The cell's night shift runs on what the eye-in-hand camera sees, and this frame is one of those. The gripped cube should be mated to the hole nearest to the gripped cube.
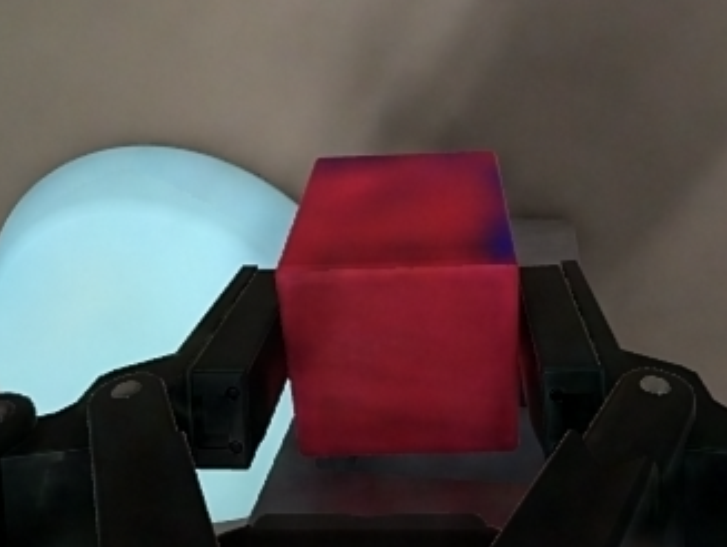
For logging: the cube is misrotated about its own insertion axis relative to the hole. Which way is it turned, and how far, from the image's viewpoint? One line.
counterclockwise 7.4 degrees

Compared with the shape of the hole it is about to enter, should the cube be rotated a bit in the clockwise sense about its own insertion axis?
Yes

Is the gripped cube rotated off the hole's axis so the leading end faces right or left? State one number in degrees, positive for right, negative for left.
-0.4

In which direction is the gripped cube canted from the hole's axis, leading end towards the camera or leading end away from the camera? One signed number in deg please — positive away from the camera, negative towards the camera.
5.0

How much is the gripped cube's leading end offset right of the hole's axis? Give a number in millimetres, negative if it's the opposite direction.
-7.8

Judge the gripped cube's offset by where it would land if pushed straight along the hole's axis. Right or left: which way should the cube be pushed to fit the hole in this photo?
It should be pushed to the right.

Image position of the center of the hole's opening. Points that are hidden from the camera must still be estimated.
(443, 388)

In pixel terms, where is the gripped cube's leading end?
(411, 370)

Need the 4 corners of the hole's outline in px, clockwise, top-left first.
(367, 319), (543, 325), (551, 486), (312, 468)

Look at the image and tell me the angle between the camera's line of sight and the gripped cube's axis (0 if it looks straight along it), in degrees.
46.5

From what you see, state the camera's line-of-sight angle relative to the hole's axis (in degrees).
50.1

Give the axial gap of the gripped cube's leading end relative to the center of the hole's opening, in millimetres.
5.2

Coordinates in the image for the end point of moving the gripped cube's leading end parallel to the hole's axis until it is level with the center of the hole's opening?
(413, 388)
